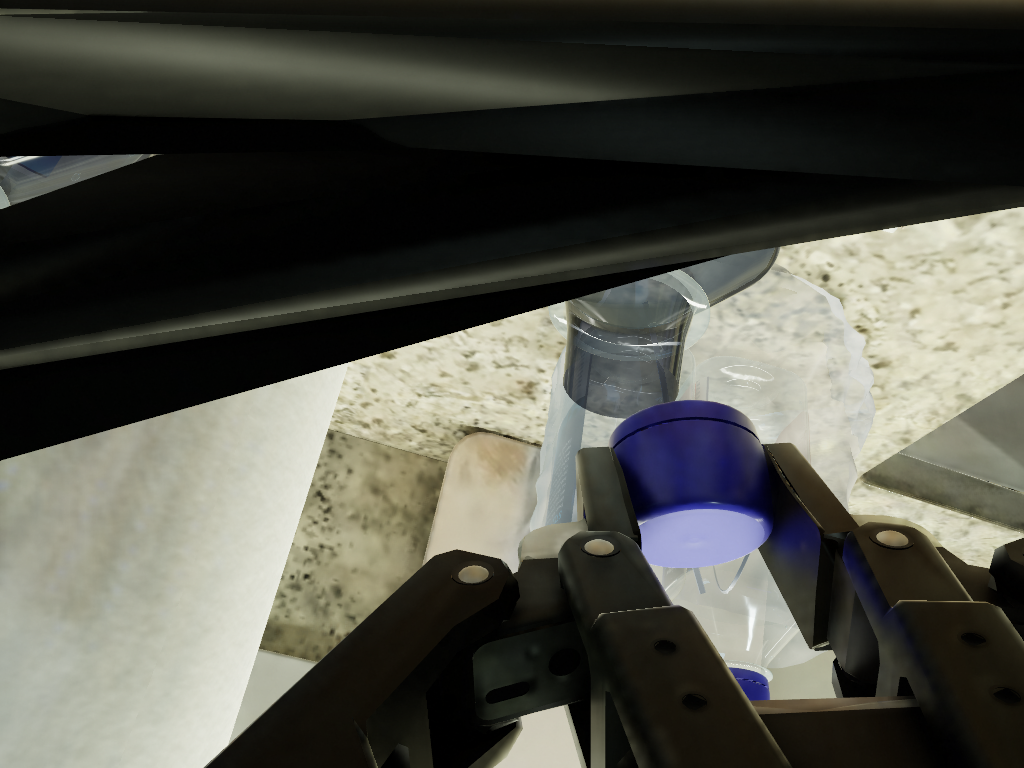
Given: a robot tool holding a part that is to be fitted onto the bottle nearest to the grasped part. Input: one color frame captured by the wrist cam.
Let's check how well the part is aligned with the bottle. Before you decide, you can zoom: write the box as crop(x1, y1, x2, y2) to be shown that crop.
crop(470, 280, 870, 680)
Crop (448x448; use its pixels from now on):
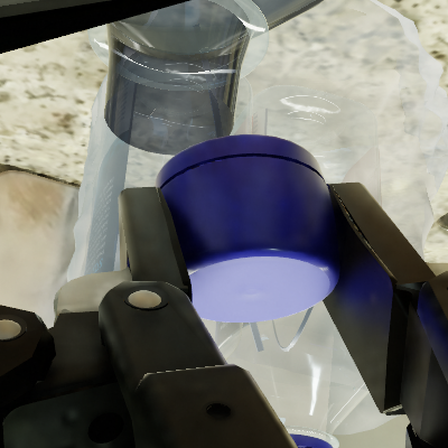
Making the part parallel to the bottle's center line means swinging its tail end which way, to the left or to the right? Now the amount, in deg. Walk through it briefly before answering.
Leading end at (236, 178)
20 mm back along its center line: (250, 281)
If it were straight, that would be at (230, 282)
The difference has a component of 19.4 px to the right
At about 6.17 px/mm, that's 19.4 / 6.17 = 3.1 mm
Its tail end leans asin(3.1 / 20) = 9° that way, so its leading end points to the left
Final answer: 9° left
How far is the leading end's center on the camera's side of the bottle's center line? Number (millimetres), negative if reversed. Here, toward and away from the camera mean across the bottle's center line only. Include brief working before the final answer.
Leading end at (236, 178), bottle at (168, 120)
Gap along the axis ≈ 4.9 mm
Pushed straight on, it lands at (237, 154)
Its miss has a component of 28.7 px further from the camera
Scale that way ≈ 3.04 px/mm
Offset = 28.7 / 3.04 = 9.4 mm
Final answer: -9.4
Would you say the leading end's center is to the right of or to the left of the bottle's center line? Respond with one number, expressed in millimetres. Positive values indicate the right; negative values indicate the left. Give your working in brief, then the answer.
Leading end at (236, 178), bottle at (168, 120)
Gap along the axis ≈ 4.9 mm
Pushed straight on, it lands at (237, 154)
Its miss has a component of 71.4 px to the right
Scale that way ≈ 5.72 px/mm
Offset = 71.4 / 5.72 = 12.5 mm
Final answer: 12.5
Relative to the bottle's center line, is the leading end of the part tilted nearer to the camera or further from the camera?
further
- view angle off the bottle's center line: 57°
